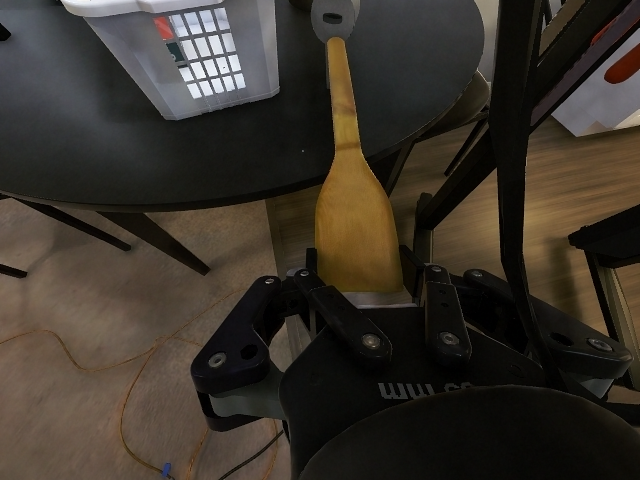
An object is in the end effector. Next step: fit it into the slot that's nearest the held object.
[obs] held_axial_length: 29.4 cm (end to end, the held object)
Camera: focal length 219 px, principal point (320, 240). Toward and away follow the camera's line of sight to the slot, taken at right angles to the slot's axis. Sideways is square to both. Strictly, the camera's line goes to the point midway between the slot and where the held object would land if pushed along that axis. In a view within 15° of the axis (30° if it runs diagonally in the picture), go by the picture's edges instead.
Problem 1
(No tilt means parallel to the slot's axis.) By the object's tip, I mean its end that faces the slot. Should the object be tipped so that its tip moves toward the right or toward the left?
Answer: Its tip should move toward the right.

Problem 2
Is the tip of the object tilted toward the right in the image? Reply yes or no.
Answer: no

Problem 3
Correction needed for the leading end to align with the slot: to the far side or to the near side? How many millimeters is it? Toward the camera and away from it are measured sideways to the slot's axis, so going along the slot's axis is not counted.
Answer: near side, 9 mm
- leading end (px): (335, 40)
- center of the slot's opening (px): (332, 18)
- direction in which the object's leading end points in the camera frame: [-0.03, -0.93, 0.37]
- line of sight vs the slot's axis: 22°
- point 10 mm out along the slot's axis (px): (330, 22)
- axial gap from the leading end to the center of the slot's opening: 13 mm
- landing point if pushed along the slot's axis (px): (337, 34)
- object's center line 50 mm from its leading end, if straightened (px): (325, 63)
